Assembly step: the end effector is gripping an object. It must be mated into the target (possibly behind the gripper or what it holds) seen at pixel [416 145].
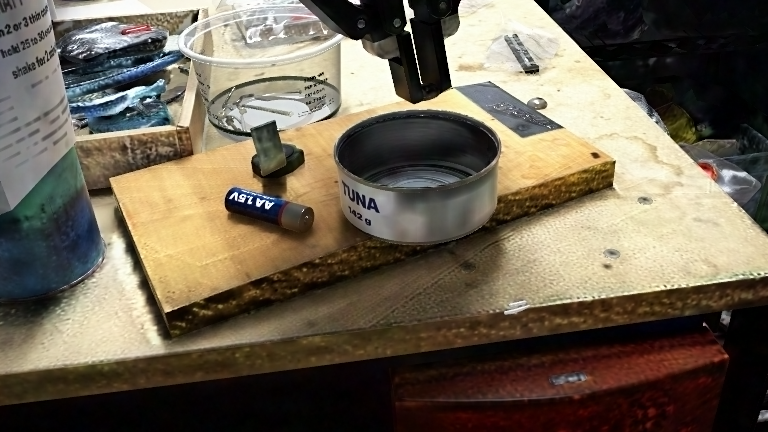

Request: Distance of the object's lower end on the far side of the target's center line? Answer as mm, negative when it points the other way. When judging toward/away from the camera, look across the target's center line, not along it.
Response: 21.9
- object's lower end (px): (426, 95)
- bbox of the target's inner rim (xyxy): [336, 111, 498, 187]
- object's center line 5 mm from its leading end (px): (424, 86)
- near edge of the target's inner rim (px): (417, 187)
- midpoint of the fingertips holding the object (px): (423, 92)
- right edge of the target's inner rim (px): (498, 142)
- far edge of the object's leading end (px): (426, 89)
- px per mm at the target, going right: 1.9
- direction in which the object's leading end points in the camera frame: [0.19, 0.83, 0.53]
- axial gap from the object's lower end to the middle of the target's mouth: 18.2 mm
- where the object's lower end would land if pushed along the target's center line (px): (427, 126)
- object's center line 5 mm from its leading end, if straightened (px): (426, 86)
